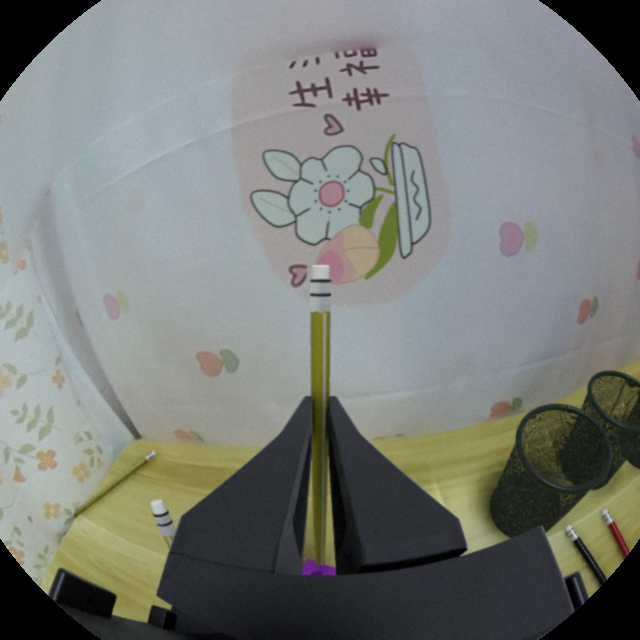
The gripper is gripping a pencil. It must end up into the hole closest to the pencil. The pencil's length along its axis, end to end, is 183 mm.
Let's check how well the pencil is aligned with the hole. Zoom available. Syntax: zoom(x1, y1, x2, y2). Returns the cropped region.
zoom(270, 500, 370, 600)
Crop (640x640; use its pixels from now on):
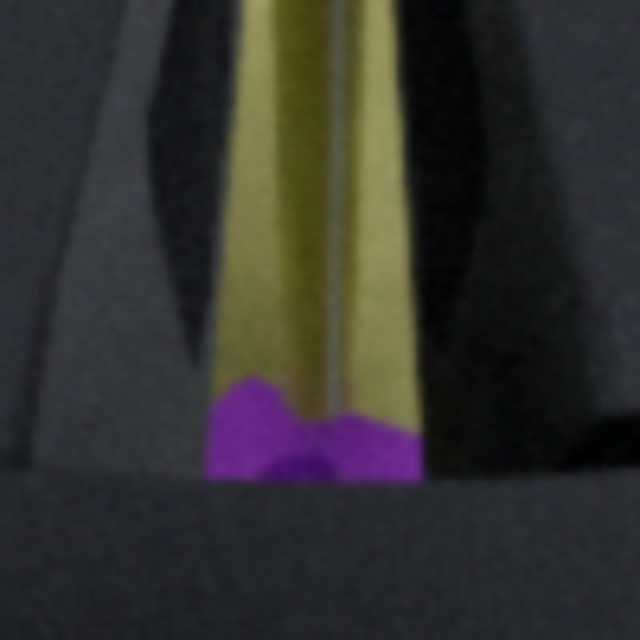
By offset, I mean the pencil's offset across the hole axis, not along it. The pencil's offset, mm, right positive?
3.5 mm
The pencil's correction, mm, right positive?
-3.5 mm
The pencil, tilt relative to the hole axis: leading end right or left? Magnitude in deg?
4.2 degrees left
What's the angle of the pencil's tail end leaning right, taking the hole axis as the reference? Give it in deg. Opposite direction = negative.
4.2
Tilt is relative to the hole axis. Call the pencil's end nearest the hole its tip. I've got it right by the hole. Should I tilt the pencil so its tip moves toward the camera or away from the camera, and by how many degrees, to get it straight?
Tip toward the camera, 16.5°
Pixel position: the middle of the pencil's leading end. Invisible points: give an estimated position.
(317, 395)
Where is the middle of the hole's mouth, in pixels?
(299, 477)
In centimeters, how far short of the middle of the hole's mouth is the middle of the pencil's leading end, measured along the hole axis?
1.39 cm
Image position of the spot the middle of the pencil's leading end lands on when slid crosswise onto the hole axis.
(284, 399)
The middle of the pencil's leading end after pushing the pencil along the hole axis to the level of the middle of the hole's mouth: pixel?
(331, 473)
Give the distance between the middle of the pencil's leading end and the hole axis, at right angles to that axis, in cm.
0.35
